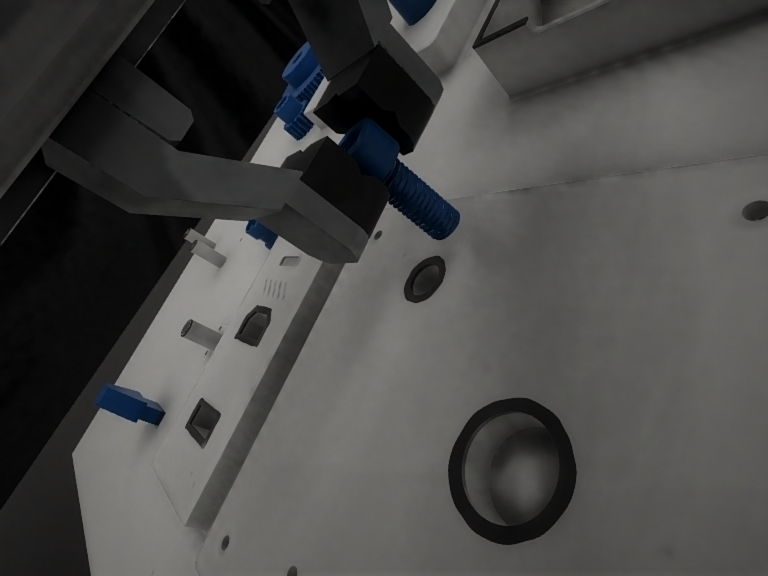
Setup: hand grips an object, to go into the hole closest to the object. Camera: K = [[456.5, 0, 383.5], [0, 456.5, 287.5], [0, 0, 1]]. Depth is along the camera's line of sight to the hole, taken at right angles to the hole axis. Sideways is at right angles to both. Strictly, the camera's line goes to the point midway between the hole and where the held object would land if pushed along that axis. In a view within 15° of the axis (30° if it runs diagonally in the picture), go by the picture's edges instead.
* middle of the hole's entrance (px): (424,279)
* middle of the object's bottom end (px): (446,225)
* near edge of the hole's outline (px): (432,287)
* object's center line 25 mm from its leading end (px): (360,154)
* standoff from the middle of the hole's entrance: 7.6 mm
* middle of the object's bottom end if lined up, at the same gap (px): (403,263)
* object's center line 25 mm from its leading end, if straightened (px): (366,152)
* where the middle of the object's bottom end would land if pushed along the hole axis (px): (466,244)
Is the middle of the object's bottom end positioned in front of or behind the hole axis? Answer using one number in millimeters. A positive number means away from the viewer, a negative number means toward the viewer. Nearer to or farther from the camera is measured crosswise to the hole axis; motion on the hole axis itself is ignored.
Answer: -3.6
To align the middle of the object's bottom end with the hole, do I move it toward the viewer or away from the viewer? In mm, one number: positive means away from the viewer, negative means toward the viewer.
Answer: 3.6
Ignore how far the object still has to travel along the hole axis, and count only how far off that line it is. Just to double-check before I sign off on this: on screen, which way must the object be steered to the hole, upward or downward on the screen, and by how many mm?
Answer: Downward, 12.5 mm
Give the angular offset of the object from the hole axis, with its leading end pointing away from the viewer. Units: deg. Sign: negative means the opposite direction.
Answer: -5
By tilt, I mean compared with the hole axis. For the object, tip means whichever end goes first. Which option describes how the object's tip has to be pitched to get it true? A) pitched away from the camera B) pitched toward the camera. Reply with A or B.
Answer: A
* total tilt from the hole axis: 5 degrees
